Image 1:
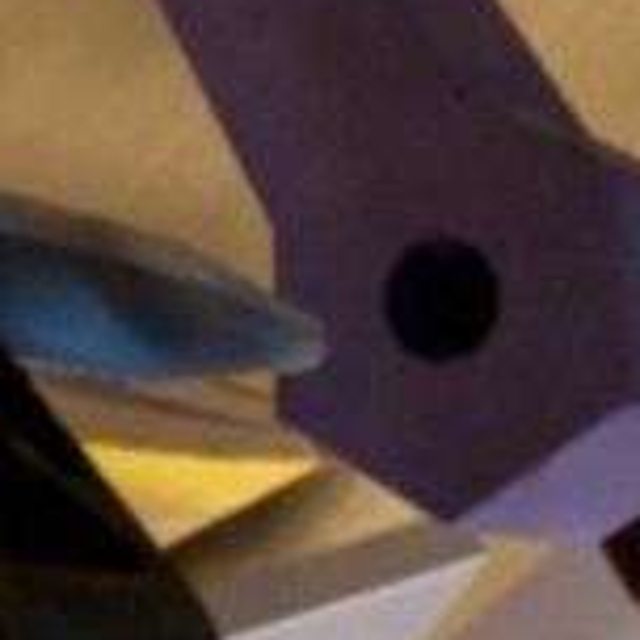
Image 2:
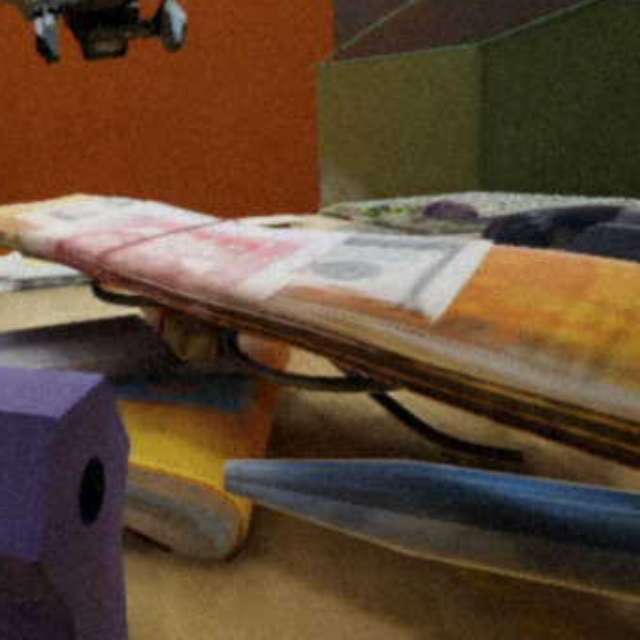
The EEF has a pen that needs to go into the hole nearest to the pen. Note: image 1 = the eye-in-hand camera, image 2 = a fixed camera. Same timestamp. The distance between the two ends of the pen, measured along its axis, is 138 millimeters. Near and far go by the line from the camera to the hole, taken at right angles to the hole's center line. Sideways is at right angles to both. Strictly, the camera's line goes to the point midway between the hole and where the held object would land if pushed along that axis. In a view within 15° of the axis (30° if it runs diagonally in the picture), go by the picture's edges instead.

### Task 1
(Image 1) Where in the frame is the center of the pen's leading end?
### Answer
(301, 340)

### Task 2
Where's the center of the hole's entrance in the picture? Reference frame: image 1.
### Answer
(440, 299)

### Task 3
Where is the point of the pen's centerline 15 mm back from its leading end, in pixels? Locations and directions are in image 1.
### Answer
(173, 315)

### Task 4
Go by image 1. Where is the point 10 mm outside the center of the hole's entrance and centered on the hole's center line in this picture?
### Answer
(370, 282)

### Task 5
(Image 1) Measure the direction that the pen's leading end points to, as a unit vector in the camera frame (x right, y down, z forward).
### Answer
[0.65, 0.23, 0.73]

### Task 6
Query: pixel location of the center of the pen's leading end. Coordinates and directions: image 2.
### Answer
(225, 475)

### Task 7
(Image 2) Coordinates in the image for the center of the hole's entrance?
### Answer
(92, 491)

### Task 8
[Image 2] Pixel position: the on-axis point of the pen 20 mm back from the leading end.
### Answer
(410, 504)

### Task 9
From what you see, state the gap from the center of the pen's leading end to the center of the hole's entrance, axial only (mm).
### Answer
17.4 mm

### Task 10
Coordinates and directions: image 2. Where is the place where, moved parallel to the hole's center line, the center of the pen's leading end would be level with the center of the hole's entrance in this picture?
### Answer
(99, 456)

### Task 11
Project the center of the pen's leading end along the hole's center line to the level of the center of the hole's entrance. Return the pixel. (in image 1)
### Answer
(427, 365)

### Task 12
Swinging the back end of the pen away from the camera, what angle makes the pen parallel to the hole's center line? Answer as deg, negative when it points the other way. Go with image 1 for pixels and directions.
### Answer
-1.2

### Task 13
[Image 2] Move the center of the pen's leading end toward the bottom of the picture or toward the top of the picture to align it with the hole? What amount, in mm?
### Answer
down, 4.7 mm

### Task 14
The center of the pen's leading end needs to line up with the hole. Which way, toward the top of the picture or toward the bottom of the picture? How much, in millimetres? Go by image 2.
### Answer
down, 4.7 mm
